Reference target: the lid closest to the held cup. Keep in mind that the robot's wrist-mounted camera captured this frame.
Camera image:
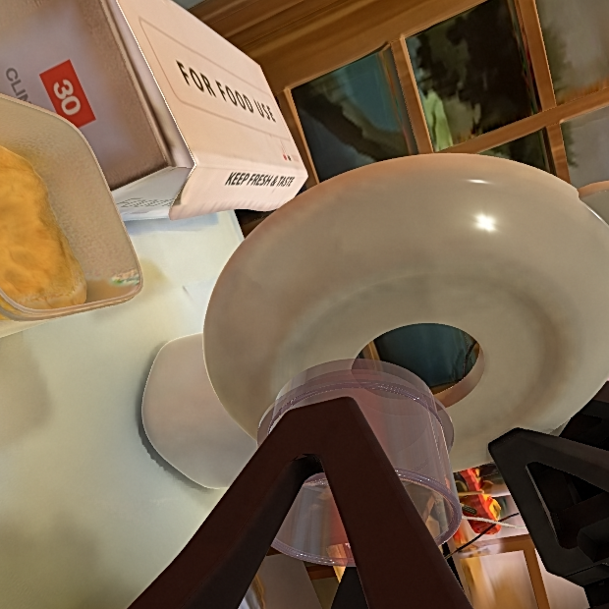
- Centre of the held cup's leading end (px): (354, 415)
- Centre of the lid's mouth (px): (420, 388)
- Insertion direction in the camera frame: [-0.05, -0.73, 0.68]
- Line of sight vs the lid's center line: 50°
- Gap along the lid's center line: 27.8 mm
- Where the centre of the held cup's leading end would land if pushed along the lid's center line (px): (349, 339)

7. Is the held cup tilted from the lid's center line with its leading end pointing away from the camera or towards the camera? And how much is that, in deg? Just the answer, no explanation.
1° away

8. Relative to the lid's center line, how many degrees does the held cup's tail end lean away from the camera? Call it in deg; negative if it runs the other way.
-1

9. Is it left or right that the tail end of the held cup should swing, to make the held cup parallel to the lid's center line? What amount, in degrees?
2° right

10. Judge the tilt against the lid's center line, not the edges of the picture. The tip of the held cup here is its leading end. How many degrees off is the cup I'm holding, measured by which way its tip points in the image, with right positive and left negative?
2°

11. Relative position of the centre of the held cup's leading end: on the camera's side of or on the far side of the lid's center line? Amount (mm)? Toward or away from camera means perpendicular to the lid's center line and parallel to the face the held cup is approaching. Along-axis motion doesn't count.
25.6 mm to the camera's side

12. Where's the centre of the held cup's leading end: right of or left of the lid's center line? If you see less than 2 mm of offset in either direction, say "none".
Left
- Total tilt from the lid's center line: 2°
